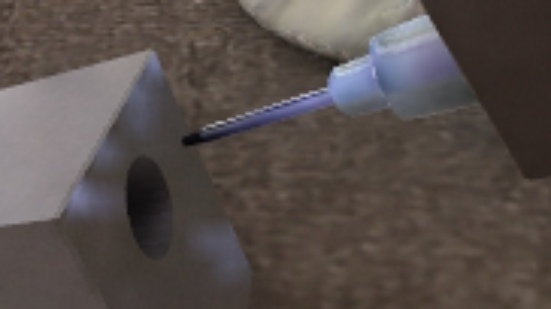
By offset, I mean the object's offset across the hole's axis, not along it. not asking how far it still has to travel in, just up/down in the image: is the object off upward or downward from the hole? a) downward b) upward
b

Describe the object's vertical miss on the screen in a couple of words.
Too far up

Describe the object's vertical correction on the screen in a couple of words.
Move it down

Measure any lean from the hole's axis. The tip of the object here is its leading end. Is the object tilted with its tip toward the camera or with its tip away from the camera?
It's tilted 8° with its tip away from the camera.

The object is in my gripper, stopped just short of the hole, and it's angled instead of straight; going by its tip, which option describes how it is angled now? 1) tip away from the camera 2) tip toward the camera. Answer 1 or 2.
1

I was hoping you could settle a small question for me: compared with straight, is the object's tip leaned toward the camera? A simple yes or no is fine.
No

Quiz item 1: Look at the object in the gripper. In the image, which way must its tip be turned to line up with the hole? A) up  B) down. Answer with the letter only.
A
